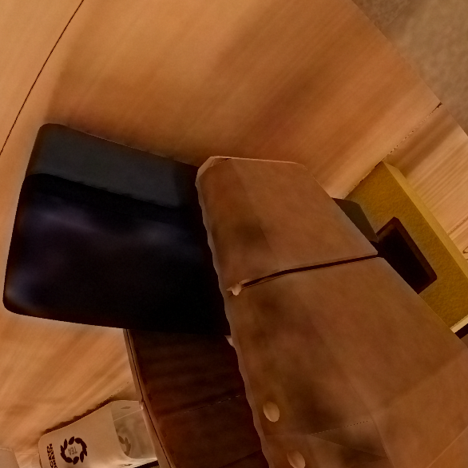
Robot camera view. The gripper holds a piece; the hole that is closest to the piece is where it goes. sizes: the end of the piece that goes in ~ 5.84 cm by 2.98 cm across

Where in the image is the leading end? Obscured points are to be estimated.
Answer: [335, 272]

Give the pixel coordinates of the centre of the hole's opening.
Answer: [364, 289]

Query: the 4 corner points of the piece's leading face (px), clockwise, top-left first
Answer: [361, 203], [391, 258], [311, 335], [292, 283]

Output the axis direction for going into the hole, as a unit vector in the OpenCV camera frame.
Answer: [0.67, 0.26, 0.70]

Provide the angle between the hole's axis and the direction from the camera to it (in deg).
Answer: 33

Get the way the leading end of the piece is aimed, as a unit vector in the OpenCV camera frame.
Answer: [0.81, 0.24, 0.54]

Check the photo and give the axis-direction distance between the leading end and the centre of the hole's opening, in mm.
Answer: 28.9

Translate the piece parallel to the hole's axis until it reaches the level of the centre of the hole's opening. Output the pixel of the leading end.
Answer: [371, 275]

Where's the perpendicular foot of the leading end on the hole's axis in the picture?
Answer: [327, 288]

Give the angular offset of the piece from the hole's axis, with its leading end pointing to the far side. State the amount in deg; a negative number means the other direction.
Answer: -12

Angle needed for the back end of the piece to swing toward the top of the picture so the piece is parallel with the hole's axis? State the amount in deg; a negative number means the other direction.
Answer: -1

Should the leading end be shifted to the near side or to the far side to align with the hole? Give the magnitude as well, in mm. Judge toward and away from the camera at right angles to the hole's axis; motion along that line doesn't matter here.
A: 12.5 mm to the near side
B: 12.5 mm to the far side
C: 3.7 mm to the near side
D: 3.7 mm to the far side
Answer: D

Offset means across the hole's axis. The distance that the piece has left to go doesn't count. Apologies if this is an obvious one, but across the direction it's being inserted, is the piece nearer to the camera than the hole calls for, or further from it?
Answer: nearer

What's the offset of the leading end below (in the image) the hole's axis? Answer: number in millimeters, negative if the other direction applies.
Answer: -7.1

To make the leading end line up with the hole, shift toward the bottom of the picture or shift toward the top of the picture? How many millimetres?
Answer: 7.1 mm down
